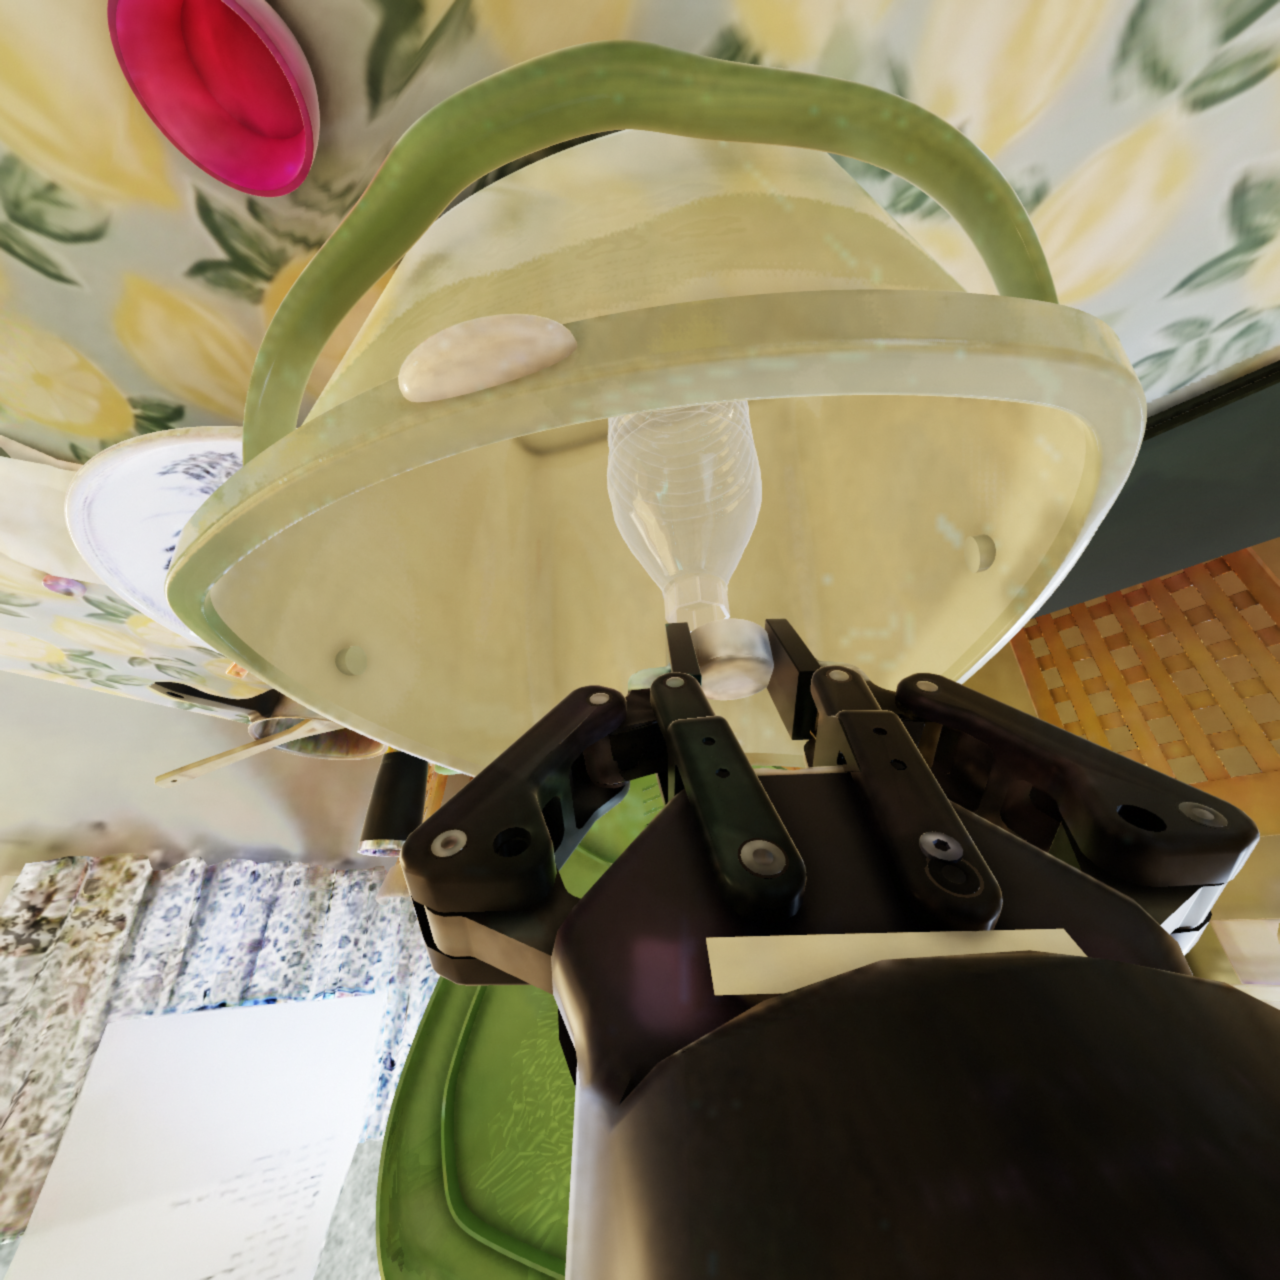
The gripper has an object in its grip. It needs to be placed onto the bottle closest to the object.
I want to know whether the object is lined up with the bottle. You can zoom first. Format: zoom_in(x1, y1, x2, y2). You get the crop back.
zoom_in(560, 500, 790, 730)
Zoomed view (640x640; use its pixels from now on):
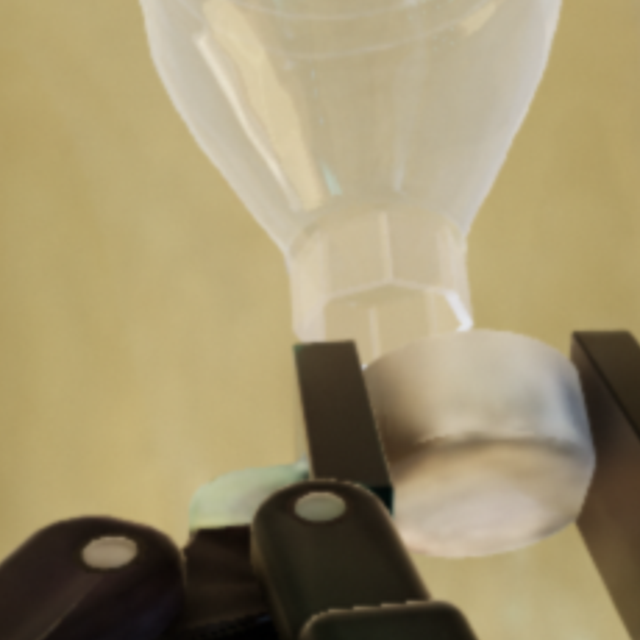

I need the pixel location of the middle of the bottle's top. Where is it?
(382, 327)

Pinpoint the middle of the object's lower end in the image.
(459, 398)

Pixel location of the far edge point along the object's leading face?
(464, 461)

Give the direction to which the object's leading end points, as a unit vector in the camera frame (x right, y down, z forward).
[-0.03, -0.81, 0.58]

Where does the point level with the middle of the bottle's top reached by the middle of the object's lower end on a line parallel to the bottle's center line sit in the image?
(445, 280)

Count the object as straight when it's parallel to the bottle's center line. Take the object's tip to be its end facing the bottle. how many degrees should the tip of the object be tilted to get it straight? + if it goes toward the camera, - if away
+6°

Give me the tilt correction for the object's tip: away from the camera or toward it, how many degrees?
Toward the camera, 6°

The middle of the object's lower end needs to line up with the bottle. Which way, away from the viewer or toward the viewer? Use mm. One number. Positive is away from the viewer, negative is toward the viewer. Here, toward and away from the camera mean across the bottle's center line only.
+9

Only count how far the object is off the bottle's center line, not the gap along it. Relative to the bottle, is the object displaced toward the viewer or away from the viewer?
Toward the viewer
